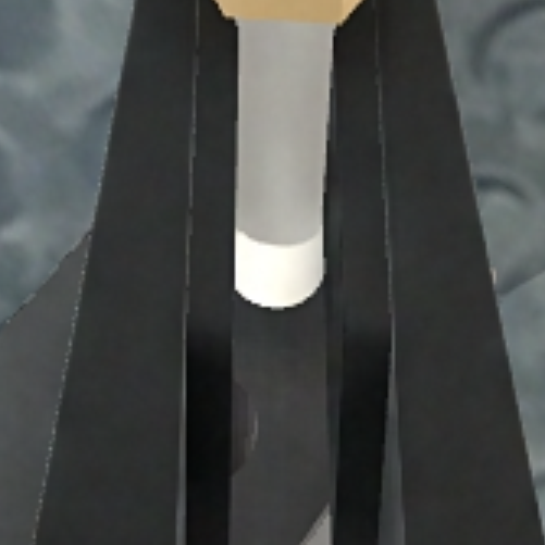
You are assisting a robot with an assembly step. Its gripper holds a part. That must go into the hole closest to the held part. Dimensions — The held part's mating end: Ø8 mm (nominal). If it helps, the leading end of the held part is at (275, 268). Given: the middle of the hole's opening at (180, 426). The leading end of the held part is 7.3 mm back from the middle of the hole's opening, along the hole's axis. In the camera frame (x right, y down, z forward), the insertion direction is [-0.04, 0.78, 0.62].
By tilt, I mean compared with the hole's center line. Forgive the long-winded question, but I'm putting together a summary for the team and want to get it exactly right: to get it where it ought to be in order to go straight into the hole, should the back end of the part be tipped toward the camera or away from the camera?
Away
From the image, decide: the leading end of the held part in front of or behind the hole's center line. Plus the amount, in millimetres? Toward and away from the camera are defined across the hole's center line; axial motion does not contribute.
10 mm behind
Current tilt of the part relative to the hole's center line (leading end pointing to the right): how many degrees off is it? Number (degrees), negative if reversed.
0
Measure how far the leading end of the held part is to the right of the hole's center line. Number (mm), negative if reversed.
8
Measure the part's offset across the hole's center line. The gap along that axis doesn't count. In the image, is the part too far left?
No
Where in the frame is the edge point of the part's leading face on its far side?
(276, 228)
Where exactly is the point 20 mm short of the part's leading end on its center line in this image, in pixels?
(282, 119)
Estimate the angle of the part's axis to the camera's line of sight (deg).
34
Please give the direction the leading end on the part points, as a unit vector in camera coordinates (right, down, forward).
[-0.03, 0.73, 0.68]
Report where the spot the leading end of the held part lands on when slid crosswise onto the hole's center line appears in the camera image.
(180, 371)
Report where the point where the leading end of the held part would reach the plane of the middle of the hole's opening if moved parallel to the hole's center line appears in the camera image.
(273, 323)
